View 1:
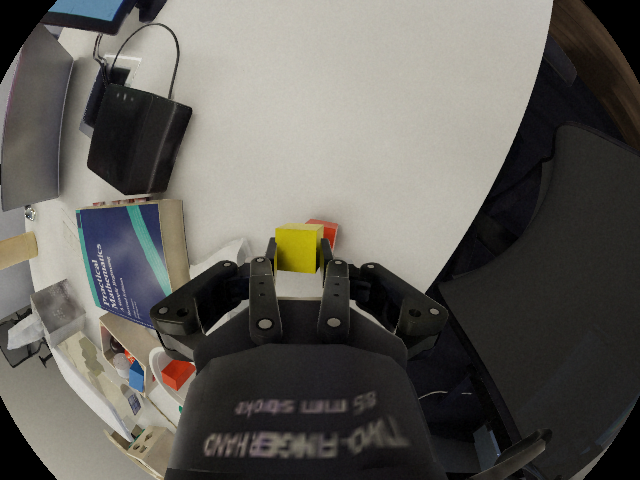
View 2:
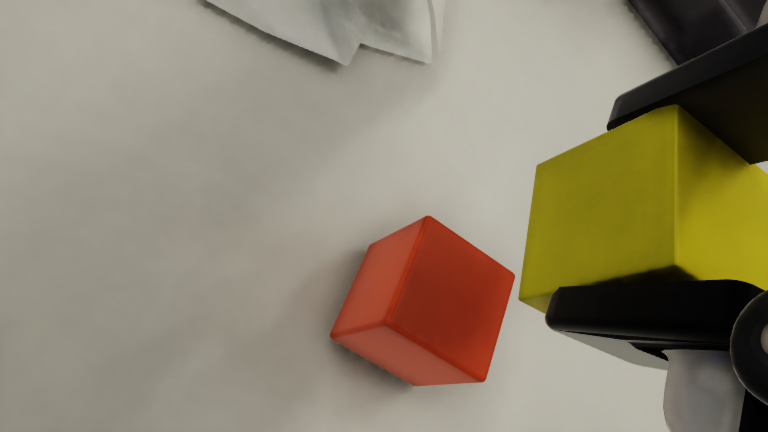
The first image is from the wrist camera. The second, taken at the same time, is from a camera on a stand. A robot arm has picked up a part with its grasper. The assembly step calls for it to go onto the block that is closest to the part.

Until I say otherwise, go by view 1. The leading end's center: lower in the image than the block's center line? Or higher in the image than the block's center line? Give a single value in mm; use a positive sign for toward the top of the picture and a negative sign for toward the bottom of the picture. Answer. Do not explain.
7
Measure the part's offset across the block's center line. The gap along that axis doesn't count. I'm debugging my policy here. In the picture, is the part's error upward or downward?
Upward
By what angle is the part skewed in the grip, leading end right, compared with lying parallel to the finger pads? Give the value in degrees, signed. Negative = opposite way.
14
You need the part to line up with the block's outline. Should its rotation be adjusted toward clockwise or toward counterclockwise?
It should be adjusted toward clockwise.
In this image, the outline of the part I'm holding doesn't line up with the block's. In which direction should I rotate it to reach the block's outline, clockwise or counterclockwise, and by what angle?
Clockwise, 8°.
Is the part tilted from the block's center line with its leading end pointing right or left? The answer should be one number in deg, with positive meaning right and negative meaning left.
0
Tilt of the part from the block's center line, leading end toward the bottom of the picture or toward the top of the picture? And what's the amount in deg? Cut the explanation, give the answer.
down, 2°
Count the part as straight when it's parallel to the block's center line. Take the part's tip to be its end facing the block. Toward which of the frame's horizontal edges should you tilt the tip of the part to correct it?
Toward the top edge
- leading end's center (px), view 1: (305, 242)
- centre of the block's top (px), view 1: (317, 241)
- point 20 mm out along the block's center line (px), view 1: (313, 247)
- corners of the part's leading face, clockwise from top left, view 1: (287, 222), (323, 224), (322, 261), (287, 258)
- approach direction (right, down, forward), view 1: [0.16, -0.23, 0.96]
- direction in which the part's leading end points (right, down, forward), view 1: [0.17, -0.20, 0.97]
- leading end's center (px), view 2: (581, 260)
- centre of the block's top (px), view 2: (457, 296)
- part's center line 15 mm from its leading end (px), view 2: (649, 241)
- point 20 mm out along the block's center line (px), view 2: (516, 279)
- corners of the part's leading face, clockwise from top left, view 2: (535, 164), (633, 227), (627, 357), (516, 300)
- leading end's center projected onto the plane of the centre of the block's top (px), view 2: (482, 288)
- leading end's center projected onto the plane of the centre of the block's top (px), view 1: (312, 234)
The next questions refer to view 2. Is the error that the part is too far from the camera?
Yes
